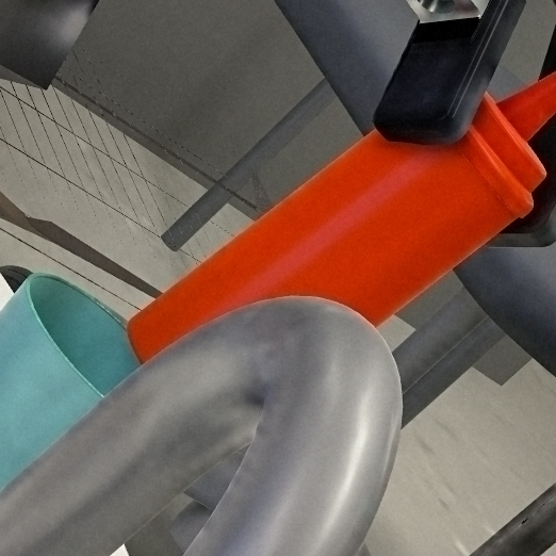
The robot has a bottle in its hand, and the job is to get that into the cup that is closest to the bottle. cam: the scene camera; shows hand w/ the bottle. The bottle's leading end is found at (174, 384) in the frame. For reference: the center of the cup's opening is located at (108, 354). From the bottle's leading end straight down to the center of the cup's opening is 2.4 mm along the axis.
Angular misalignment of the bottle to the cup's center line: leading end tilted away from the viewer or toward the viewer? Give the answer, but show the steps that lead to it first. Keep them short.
If it were straight, the bottle would be seen about 73° from end-on
It's seen about 77° from end-on
Its rear end leans 77 - 73 = 4° away from the viewer, so its leading end points toward the viewer
=> Toward
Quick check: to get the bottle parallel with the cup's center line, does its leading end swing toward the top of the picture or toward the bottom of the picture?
Down
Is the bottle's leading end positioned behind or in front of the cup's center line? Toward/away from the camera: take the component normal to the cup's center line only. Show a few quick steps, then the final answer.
Leading end at (174, 384), cup at (108, 354)
Gap along the axis ≈ 2.4 mm
Pushed straight in, it lands at (166, 391)
Its miss has a component of 16.4 px away from the viewer
Scale that way ≈ 1.38 px/mm
Offset = 16.4 / 1.38 = 11.9 mm
=> Behind
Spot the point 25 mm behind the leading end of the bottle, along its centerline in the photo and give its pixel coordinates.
(262, 316)
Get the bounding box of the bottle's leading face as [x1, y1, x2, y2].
[123, 321, 224, 448]
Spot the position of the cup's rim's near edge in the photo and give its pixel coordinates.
(82, 377)
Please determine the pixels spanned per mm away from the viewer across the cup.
1.4
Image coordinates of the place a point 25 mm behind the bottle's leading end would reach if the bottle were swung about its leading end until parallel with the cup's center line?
(253, 308)
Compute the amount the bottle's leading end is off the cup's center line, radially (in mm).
19.0
